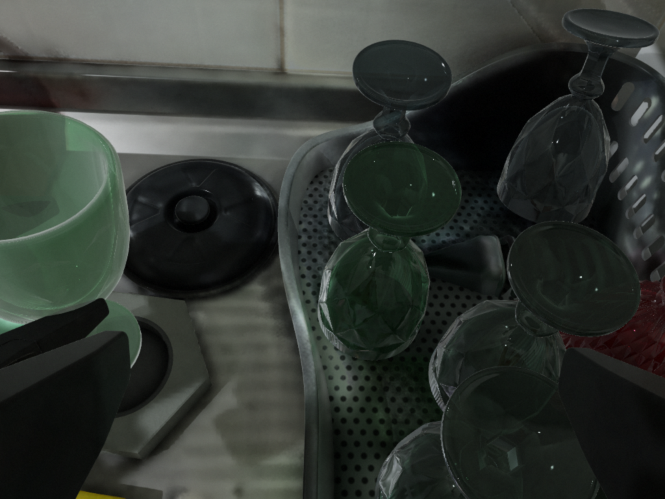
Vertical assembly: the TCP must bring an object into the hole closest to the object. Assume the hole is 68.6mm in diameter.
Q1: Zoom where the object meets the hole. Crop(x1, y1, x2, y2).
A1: crop(0, 110, 360, 470)
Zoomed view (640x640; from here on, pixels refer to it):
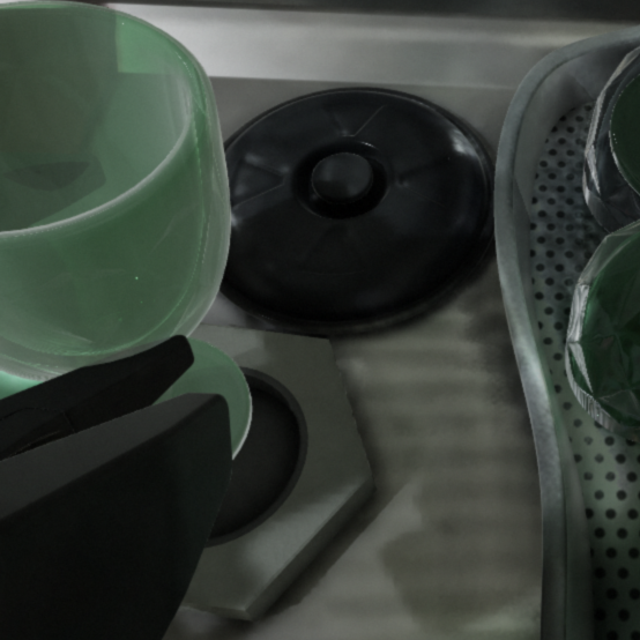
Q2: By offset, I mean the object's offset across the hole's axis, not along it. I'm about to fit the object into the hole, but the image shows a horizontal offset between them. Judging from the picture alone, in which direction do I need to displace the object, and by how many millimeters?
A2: Right, 9 mm.
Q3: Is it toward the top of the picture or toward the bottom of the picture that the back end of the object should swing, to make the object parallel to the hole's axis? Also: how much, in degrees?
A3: down, 4 degrees
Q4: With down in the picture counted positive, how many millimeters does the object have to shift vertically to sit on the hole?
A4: -1 mm
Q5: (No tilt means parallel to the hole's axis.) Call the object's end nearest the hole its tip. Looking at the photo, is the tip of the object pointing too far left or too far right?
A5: It's pointing too far left.
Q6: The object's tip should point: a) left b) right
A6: b
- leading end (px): (156, 419)
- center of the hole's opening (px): (209, 452)
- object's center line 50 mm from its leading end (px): (123, 345)
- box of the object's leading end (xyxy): [54, 342, 252, 506]
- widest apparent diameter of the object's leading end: 204 px
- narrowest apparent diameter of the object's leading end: 156 px
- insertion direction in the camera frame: [-0.06, 0.55, 0.83]
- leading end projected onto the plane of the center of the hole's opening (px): (184, 455)
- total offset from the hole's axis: 0.9 cm
